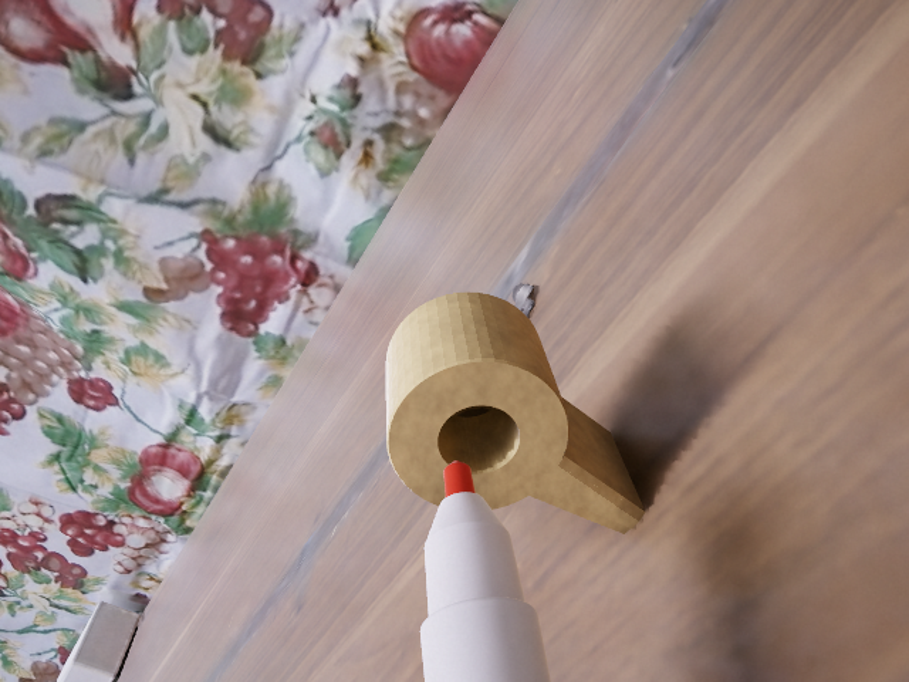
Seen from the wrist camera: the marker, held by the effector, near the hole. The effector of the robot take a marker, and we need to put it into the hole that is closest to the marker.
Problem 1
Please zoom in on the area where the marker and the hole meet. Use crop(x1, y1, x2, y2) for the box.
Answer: crop(180, 212, 650, 682)
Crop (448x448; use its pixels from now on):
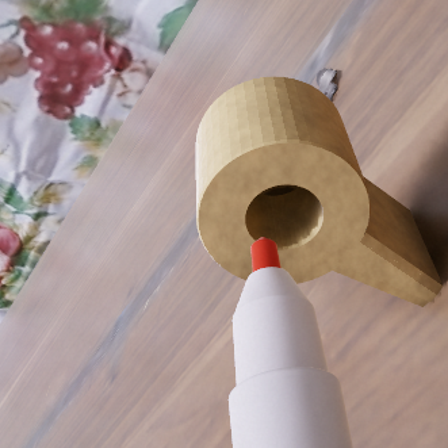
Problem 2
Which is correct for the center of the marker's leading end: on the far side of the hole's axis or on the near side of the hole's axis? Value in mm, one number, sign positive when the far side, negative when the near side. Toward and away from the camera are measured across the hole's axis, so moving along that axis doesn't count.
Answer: -3.8
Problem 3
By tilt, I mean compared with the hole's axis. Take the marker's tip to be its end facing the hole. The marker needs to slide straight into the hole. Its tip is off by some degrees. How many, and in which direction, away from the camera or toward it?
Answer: 20 degrees, toward the camera.
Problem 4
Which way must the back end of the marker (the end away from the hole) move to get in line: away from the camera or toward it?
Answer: Toward it
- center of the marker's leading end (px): [262, 236]
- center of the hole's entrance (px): [284, 218]
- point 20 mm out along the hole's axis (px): [297, 289]
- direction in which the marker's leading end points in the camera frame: [-0.12, -0.73, 0.67]
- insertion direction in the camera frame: [-0.08, -0.47, 0.88]
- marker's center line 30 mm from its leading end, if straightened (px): [279, 368]
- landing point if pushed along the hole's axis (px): [257, 204]
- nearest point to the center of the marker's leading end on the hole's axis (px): [290, 250]
